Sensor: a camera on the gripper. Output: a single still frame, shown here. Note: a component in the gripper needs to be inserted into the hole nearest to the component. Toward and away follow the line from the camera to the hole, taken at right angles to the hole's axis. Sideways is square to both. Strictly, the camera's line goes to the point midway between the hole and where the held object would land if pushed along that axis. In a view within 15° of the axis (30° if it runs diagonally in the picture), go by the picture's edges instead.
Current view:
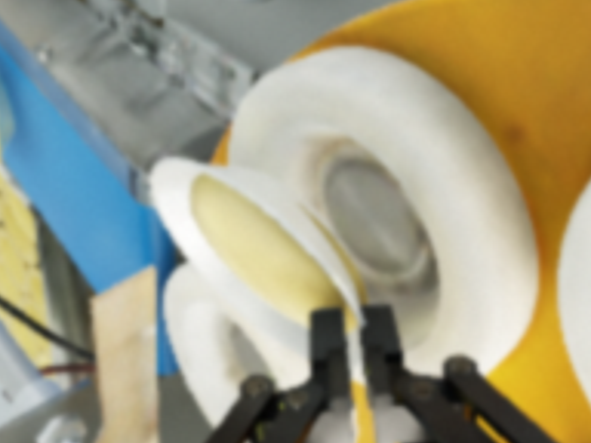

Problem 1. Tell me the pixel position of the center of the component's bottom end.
[287, 233]

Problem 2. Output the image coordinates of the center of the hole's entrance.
[340, 242]

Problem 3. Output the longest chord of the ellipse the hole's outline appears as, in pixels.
252

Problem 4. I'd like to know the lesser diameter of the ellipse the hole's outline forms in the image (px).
144

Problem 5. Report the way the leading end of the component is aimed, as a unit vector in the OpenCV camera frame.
[0.61, -0.62, 0.49]

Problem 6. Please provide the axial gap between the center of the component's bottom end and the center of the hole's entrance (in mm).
13.6

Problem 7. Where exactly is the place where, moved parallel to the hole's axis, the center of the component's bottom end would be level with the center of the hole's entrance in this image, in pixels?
[323, 213]

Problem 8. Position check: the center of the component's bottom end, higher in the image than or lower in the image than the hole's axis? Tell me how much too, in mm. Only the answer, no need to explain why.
9.6 mm higher

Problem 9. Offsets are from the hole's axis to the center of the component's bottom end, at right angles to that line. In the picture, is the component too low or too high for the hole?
It's too high in the picture.

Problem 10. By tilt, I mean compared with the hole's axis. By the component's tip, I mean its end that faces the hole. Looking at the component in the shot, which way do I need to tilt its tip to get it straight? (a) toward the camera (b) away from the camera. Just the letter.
b

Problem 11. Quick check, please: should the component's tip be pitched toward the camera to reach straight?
No

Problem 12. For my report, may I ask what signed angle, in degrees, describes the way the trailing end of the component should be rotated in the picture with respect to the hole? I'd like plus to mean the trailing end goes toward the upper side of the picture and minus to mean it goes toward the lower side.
+16.8°

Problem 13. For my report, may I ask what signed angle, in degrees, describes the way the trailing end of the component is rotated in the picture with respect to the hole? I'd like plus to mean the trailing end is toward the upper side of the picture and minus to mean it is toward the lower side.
-16.8°
